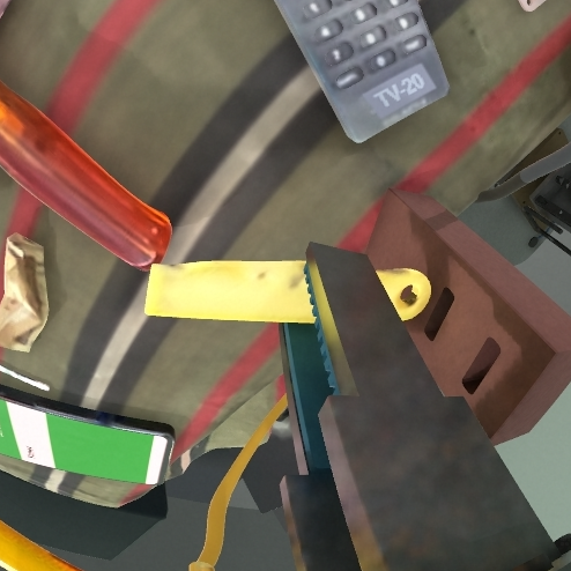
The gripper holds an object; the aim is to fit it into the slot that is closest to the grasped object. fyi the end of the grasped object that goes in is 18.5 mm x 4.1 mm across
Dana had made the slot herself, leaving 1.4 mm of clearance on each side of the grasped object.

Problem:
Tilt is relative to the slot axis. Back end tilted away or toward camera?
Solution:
toward

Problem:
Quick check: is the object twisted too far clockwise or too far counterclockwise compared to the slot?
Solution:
counterclockwise

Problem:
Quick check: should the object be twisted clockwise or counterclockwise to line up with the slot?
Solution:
clockwise

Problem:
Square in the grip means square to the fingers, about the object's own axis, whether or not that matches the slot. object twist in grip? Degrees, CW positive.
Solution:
-13.1°

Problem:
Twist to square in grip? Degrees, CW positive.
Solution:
+13.1°

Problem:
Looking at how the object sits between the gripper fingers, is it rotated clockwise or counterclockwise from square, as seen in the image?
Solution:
Counterclockwise

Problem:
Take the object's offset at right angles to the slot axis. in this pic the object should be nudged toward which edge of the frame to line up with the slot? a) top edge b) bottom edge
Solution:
b

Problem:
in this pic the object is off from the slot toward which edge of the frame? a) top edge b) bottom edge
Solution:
a

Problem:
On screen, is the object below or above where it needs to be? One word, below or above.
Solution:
above
